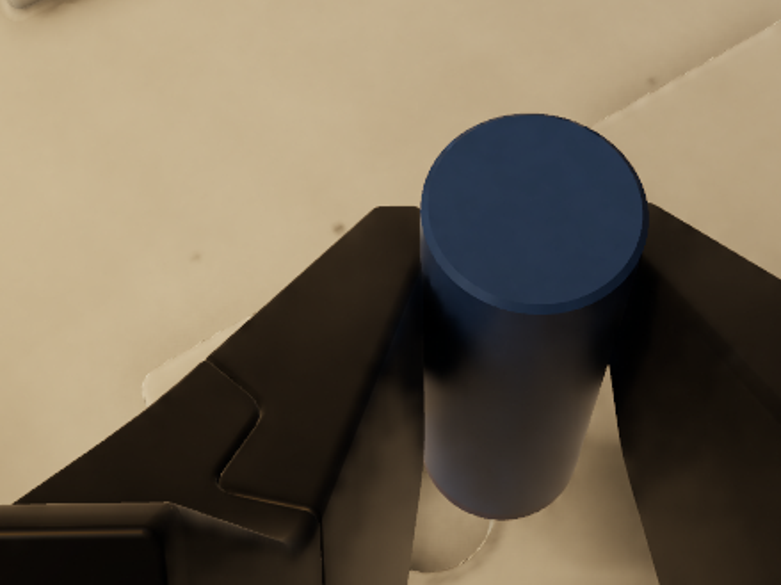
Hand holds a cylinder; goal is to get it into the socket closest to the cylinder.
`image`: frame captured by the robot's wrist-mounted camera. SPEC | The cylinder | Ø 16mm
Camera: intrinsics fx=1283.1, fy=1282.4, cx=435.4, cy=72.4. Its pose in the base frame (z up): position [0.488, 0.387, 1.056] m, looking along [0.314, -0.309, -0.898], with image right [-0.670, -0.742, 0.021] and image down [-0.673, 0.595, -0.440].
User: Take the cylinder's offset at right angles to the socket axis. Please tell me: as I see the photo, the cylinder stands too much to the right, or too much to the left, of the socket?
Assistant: Too much to the right
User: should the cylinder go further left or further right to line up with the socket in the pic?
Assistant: further left
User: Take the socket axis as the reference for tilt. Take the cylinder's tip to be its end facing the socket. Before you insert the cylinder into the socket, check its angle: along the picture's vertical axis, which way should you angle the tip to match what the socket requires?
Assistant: Up
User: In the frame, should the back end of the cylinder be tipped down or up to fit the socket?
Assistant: down
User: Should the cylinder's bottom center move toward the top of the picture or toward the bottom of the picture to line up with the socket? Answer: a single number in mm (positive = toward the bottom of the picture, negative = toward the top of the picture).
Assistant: 2
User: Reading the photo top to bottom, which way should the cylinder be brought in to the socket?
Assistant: Toward the bottom
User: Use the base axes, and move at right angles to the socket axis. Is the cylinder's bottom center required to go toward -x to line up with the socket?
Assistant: no
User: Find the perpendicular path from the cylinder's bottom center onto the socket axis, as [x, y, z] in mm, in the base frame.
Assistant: [3.4, 6.2, 0.0]
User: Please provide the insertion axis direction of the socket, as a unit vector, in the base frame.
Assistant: [0.00, 0.00, -1.00]
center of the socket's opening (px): [427, 497]
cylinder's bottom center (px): [499, 441]
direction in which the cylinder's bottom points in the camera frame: [-0.01, 0.57, 0.82]
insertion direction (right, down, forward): [-0.02, 0.44, 0.90]
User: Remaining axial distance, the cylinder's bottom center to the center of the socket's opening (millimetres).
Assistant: Unclear from nearly end-on: about 21 to 39 mm. A side view would settle it.
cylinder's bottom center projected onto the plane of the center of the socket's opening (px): [484, 483]
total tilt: 8.8°
